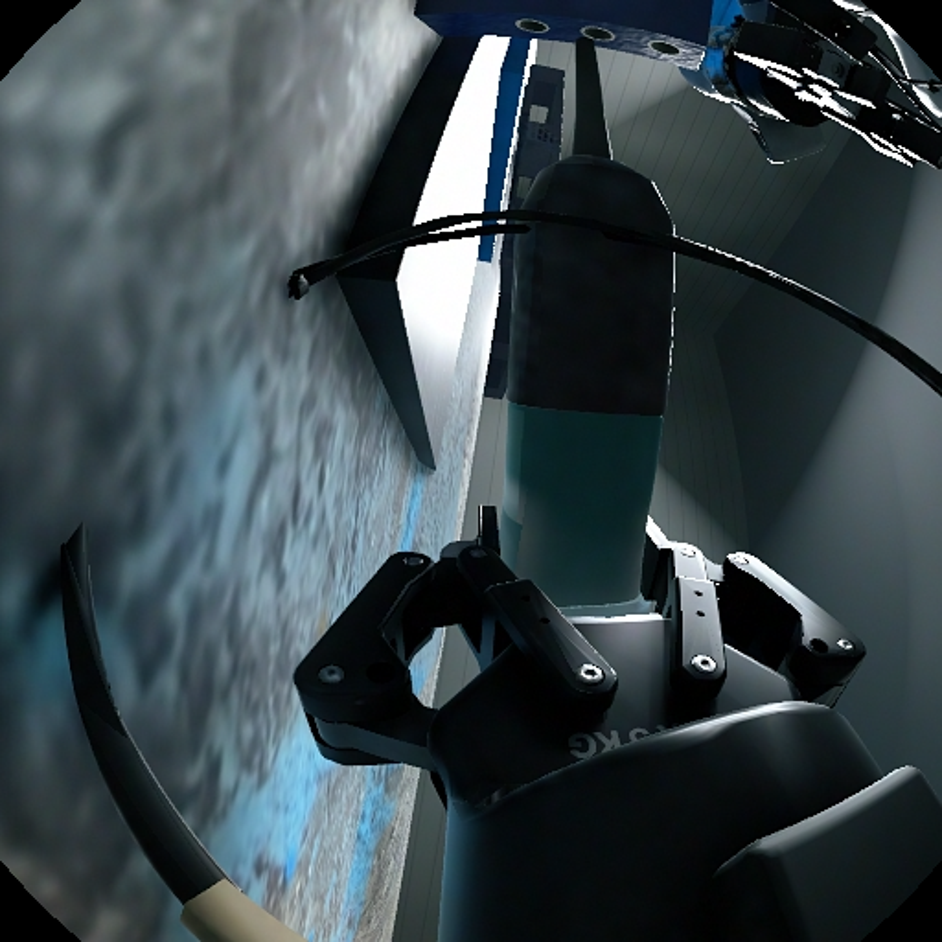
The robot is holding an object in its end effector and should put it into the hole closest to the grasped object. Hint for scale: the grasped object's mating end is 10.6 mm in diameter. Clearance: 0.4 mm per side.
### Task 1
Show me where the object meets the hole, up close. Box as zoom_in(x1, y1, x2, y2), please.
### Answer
zoom_in(460, 0, 650, 190)
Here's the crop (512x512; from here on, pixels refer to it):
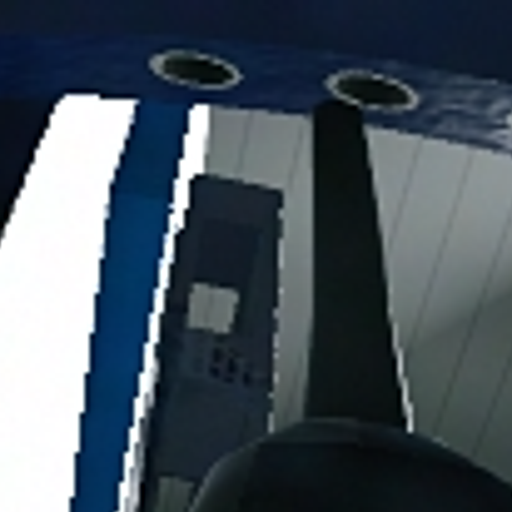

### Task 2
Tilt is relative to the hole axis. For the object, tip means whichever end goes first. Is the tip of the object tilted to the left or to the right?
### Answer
The tip is tilted to the left.

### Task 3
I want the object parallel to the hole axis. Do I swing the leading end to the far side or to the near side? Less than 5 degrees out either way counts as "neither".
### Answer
near side

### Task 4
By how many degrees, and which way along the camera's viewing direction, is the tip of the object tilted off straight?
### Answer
20° away from the camera

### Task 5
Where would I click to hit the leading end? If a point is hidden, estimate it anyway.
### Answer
(337, 114)

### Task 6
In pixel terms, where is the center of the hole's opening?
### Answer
(372, 91)

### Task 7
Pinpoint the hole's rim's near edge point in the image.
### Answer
(375, 77)

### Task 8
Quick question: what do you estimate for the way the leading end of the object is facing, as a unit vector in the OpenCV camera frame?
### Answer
[0.03, -0.96, -0.27]

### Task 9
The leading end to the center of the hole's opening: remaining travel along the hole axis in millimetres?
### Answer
5.6 mm

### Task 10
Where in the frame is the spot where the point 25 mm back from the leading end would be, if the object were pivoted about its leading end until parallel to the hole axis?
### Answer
(310, 253)

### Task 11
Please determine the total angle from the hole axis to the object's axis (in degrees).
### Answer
22 degrees
